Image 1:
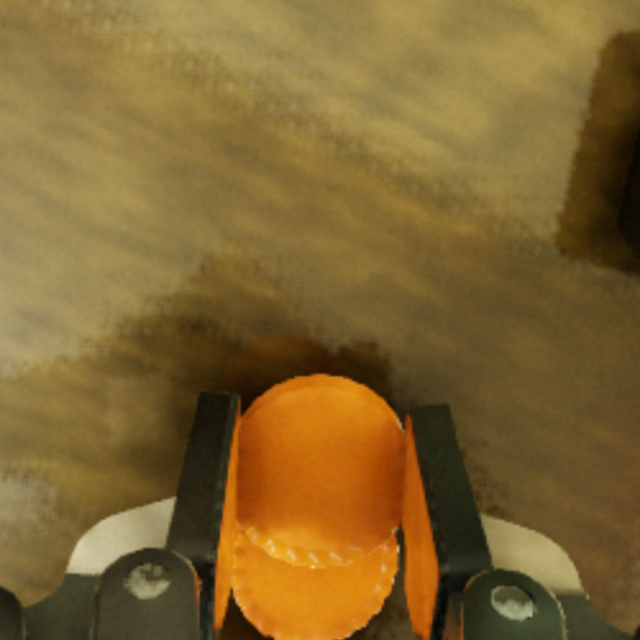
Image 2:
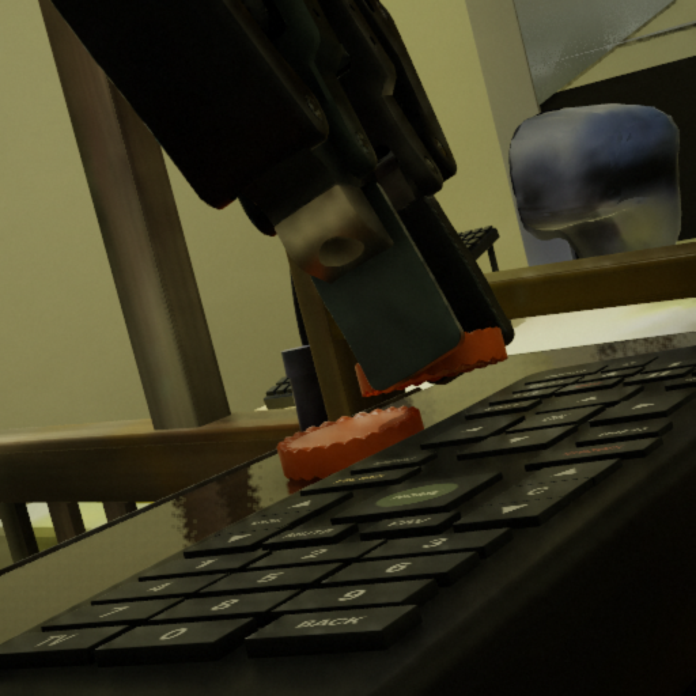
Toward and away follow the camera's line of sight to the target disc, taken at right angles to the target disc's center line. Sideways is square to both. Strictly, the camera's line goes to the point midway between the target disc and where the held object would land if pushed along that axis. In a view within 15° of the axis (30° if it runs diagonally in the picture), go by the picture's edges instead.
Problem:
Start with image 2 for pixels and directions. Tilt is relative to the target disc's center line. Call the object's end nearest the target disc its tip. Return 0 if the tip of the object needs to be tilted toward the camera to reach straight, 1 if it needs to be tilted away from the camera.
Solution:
1

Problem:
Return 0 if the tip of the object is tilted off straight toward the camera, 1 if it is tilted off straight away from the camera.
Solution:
0

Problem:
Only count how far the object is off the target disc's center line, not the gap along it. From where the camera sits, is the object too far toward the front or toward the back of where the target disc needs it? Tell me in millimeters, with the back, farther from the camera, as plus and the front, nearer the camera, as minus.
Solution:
-5.6 mm

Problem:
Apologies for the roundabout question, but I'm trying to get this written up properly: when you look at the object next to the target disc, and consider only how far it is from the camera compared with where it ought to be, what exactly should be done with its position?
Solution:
Move it farther from the camera

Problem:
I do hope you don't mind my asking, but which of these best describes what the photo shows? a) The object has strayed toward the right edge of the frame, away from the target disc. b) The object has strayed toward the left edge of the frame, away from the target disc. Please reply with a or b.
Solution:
a

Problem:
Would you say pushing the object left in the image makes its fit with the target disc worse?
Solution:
No

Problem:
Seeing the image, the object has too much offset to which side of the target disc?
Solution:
The right
